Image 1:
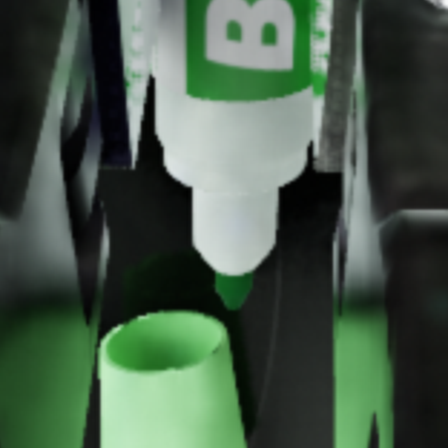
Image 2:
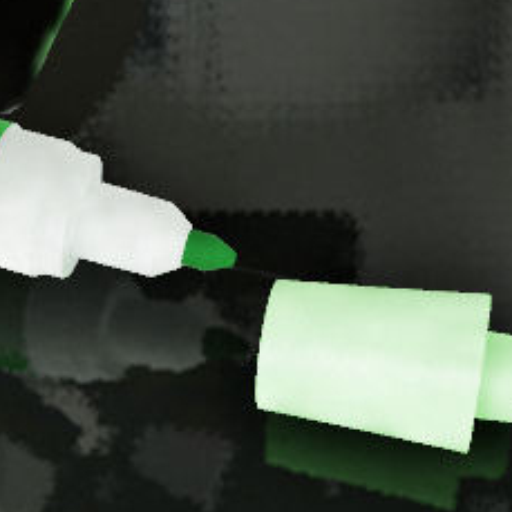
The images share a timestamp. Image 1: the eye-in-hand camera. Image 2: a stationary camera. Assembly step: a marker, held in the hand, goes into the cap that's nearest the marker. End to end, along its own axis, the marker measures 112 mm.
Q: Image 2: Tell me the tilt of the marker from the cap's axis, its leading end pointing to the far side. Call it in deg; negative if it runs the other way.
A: 6
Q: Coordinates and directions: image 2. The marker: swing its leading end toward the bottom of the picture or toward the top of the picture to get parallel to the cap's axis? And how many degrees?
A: up, 8°
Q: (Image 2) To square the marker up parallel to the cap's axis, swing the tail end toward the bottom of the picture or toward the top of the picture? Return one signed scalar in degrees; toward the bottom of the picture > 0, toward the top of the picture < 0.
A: 8
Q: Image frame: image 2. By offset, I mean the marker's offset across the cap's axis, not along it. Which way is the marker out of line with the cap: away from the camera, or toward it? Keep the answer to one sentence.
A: It is out of line away from the camera.
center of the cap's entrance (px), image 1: (163, 340)
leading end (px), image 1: (233, 306)
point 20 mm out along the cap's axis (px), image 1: (149, 182)
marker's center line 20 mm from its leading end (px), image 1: (235, 152)
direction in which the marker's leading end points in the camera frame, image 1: [-0.04, 0.93, 0.35]
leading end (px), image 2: (235, 260)
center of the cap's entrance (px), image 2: (268, 344)
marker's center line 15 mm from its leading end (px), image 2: (114, 226)
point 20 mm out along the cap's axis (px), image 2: (103, 320)
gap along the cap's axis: 5.4 mm
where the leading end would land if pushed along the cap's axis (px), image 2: (280, 265)
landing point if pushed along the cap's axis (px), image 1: (236, 349)
